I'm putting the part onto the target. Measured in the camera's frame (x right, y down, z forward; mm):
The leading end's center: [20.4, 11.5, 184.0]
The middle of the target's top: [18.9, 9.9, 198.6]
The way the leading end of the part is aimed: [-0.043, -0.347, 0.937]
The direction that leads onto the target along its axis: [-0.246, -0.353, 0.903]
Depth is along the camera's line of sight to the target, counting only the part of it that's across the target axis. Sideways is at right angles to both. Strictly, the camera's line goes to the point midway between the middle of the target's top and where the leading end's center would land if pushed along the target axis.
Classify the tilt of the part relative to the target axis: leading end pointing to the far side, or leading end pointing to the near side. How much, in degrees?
8° to the far side

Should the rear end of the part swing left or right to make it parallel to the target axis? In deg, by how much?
9° right

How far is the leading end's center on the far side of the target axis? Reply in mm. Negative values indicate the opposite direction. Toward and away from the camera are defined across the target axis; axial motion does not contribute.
-4
